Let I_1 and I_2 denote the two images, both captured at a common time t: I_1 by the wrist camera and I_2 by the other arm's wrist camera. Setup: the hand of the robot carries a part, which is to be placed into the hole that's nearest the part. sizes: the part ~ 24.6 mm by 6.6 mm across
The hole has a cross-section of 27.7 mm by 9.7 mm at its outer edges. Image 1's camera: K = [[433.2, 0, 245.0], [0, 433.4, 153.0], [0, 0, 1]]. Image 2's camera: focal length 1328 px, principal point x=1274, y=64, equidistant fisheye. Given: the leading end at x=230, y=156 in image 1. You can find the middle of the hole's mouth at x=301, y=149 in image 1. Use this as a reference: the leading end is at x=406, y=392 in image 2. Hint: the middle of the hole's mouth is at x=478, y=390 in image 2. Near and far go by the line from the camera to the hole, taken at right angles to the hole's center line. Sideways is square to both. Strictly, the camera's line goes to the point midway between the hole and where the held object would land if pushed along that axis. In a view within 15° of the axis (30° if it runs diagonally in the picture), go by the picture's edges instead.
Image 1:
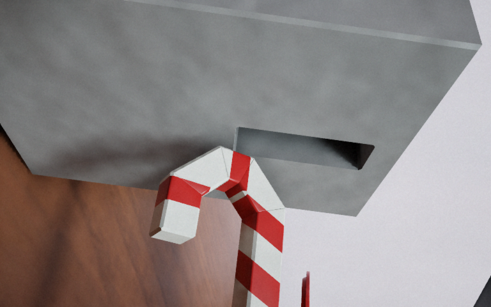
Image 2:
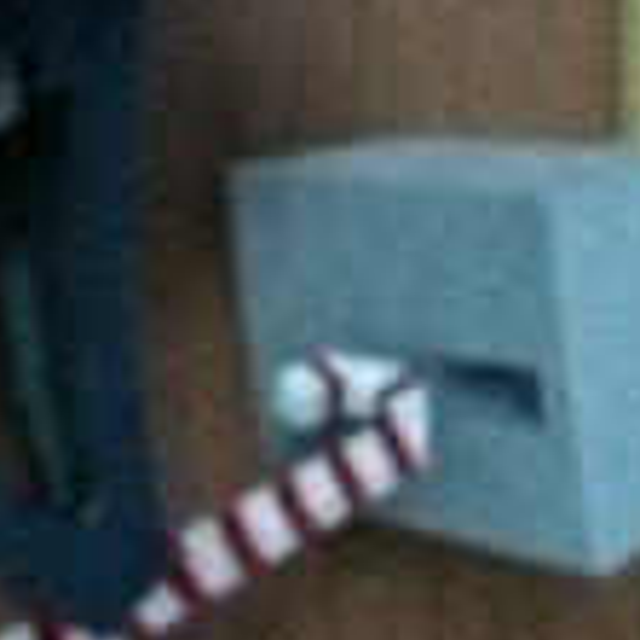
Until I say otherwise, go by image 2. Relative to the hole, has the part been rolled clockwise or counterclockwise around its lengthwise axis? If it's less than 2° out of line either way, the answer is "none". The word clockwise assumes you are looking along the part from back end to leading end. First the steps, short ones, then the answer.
Across its leading end, its midline runs from x=384, y=374 to x=429, y=409
Matched to the hole, that would run from x=385, y=387 to x=429, y=396
So it's rolled about 25° clockwise
So: Clockwise
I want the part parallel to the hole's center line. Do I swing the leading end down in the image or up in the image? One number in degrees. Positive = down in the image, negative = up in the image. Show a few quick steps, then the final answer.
Leading end at x=406, y=392
50 mm back along its center line: x=175, y=515
If it were straight, that would be at x=166, y=481
The difference has a component of 35.6 px down in the image
At about 7.64 px/mm, that's 35.6 / 7.64 = 4.7 mm
Its back end leans asin(4.7 / 50) = 5° that way, so its leading end points up in the image
So: 5
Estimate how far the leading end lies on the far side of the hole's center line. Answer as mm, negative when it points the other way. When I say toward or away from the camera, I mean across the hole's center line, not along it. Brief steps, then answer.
Image 2: leading end at x=406, y=392, hole at x=478, y=390
Image 1: leading end at x=230, y=156, hole at x=301, y=149
Let g be the gap along the axis, d the offset away from image 2's camera, and s the offset downward in image 2
s ≈ -3.7 mm
In image 2 it looks 11.6 mm out along the axis: 0.73 g + 0.68 d + 0.01 s = 11.6
In image 1 it looks -14.3 mm across the axis (right is positive): -0.98 d + 0.18 s = -14.3
Solving: g = 3.0 mm, d = 13.9 mm
So: 13.9
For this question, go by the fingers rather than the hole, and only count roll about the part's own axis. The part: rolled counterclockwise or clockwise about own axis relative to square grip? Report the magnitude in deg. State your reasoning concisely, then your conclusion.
Across its leading end, its midline runs from x=384, y=374 to x=429, y=409
Square in the fingers, that would run from x=385, y=388 to x=428, y=395
So it's rolled about 26° clockwise
So: Clockwise, 26°
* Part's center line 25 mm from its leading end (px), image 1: x=212, y=282
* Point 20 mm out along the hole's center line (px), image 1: x=298, y=241
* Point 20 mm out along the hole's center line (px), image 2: x=391, y=424
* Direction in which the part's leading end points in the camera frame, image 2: [0.16, -0.16, 0.97]
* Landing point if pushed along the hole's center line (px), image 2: x=419, y=387
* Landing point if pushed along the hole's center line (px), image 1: x=231, y=144
